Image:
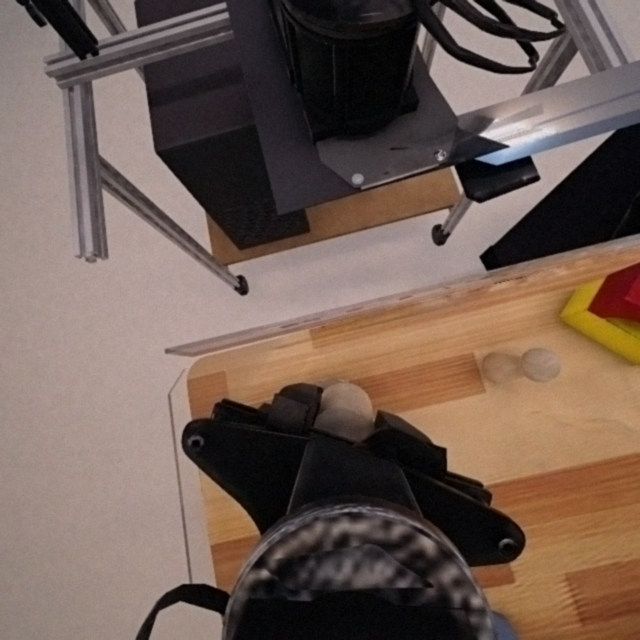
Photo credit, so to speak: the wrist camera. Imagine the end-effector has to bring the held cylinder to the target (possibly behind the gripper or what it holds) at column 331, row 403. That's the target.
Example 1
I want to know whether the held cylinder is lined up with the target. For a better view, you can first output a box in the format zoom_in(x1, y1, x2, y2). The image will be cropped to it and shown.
zoom_in(290, 330, 420, 460)
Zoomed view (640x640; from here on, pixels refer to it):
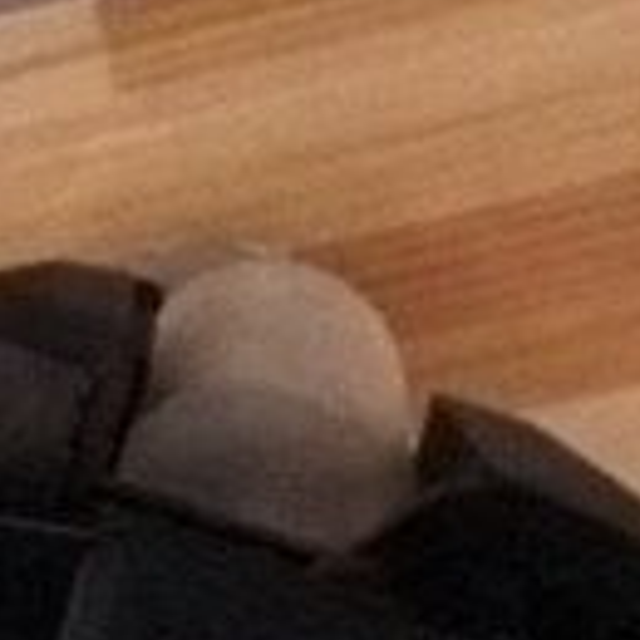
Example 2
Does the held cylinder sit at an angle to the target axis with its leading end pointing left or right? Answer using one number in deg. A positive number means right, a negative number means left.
+1.5
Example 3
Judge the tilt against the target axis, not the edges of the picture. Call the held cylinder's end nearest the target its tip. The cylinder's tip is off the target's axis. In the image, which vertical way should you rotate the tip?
Down
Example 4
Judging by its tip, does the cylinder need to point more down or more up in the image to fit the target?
down
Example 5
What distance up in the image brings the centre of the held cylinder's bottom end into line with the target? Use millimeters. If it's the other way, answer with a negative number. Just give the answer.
+1.0
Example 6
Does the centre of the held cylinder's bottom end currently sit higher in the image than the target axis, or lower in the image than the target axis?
Lower
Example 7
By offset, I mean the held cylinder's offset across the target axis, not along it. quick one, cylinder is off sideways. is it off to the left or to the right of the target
to the right
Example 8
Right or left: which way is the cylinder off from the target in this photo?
It's off to the right.
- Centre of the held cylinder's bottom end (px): (270, 379)
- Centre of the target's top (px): (205, 360)
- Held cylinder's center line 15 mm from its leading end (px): (265, 445)
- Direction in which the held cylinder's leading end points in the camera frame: [0.12, -0.17, 0.98]
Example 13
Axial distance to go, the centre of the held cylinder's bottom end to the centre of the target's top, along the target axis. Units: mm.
Hard to tell from nearly end-on: roughly 0 to 18 mm. A side view would settle it.
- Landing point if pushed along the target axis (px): (272, 369)
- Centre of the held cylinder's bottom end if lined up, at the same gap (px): (198, 369)
